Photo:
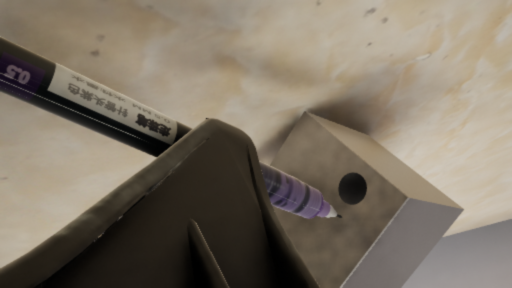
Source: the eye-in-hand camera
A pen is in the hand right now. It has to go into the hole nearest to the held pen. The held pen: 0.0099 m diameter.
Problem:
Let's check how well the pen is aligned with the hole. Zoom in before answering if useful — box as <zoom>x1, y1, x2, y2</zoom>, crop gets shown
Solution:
<zoom>250, 148, 390, 288</zoom>
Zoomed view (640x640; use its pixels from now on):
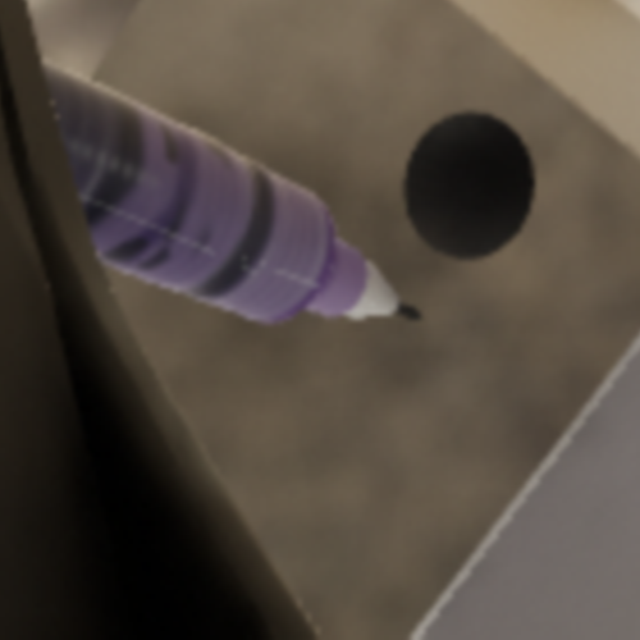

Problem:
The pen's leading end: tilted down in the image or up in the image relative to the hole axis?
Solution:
Down

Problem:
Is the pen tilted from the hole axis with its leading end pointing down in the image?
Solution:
Yes

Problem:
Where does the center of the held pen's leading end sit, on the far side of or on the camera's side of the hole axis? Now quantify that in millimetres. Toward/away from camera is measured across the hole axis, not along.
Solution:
Far side, 1.0 mm

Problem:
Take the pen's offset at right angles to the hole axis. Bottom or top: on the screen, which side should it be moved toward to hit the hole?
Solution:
top

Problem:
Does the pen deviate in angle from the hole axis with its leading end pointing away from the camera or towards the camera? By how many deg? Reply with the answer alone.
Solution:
Towards, 8°

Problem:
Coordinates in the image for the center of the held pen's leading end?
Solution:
(420, 317)

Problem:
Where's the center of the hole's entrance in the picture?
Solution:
(467, 185)

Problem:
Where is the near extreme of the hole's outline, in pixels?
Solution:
(533, 193)

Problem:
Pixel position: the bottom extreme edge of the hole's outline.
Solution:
(457, 259)

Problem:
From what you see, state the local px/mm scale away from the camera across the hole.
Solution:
12.3

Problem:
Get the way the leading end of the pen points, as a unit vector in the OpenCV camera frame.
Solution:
[0.72, 0.36, 0.60]

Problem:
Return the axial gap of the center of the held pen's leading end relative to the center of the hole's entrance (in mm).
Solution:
2.3 mm

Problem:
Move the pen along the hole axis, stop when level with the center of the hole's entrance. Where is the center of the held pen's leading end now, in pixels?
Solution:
(437, 319)
